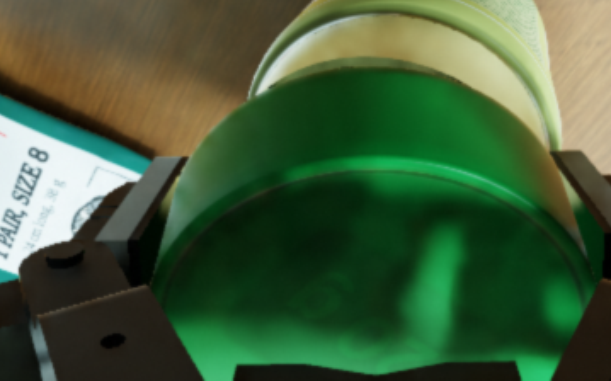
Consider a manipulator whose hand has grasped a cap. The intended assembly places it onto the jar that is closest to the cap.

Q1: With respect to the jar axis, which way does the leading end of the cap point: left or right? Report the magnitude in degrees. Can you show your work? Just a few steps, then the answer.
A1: Leading end at (369, 239)
20 mm back along its center line: (372, 330)
If it were straight, that would be at (345, 320)
The difference has a component of 28.2 px right
At about 6.74 px/mm, that's 28.2 / 6.74 = 4.2 mm
Its back end leans asin(4.2 / 20) = 12° that way, so its leading end points left
So: Left, 12 degrees
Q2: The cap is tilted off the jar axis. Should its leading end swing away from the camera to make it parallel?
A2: Yes
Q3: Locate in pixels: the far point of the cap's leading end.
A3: (329, 373)
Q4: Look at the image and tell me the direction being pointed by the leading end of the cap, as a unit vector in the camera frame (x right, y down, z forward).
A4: [0.00, -0.45, 0.89]
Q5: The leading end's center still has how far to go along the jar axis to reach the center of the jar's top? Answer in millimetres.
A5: 9.3 mm
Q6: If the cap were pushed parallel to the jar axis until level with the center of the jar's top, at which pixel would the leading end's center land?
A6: (378, 208)
